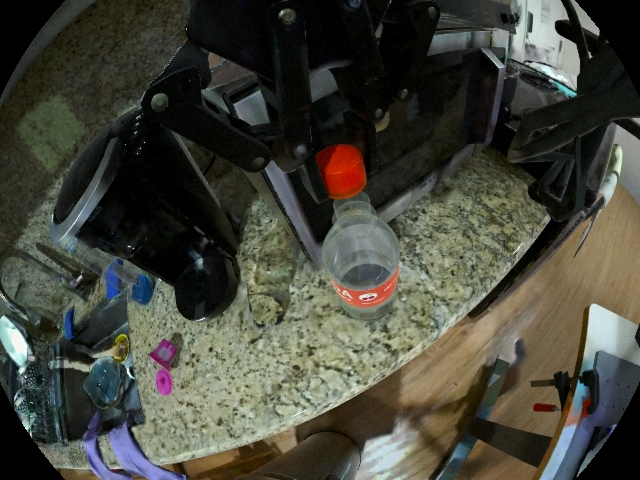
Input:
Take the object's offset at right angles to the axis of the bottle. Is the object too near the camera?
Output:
No

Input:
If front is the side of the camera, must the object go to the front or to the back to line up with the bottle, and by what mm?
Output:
To the front, 2.2 mm.

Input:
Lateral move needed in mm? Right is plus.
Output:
2.7 mm

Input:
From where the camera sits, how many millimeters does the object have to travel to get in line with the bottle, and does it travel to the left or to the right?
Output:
2.7 mm, to the right

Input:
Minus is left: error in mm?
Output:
-2.7 mm
